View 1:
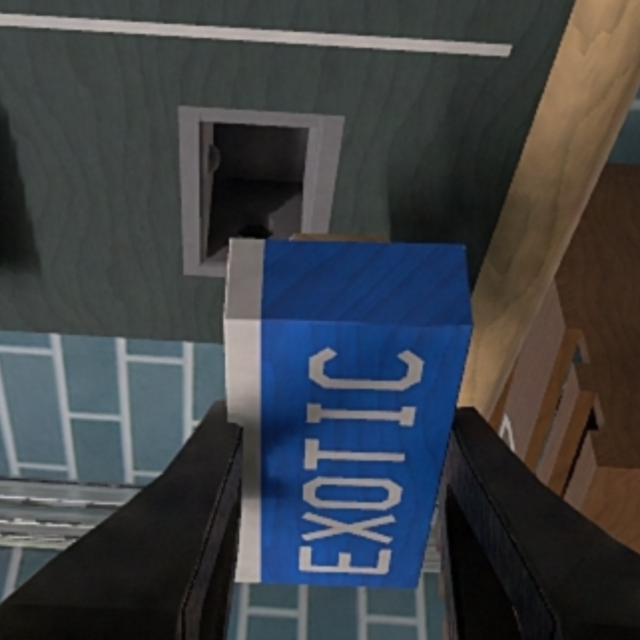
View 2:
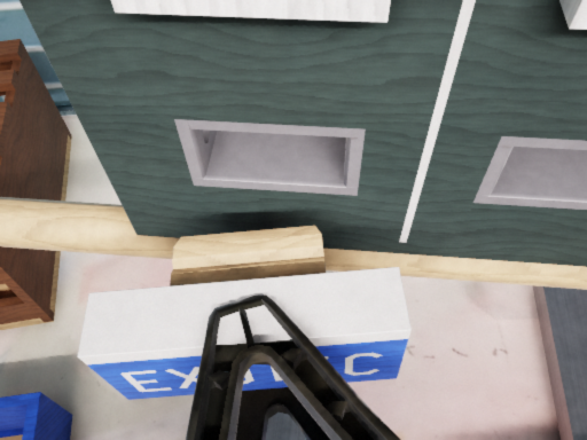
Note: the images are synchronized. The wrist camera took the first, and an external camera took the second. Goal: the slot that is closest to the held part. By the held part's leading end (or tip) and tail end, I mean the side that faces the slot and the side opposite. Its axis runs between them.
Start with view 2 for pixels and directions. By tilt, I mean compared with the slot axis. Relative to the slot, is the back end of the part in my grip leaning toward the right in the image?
Yes
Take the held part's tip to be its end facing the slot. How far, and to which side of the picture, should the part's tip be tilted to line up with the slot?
8.9° to the right
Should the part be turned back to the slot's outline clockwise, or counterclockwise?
clockwise
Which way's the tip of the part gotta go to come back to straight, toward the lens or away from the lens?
Toward
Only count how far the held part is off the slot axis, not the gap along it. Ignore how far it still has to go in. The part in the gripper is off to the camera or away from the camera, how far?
Away from the camera, 15.8 mm.
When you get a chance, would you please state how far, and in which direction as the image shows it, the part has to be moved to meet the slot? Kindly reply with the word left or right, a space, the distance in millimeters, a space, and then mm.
right 1.7 mm
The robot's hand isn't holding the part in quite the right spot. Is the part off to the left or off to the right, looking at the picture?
It's off to the left.
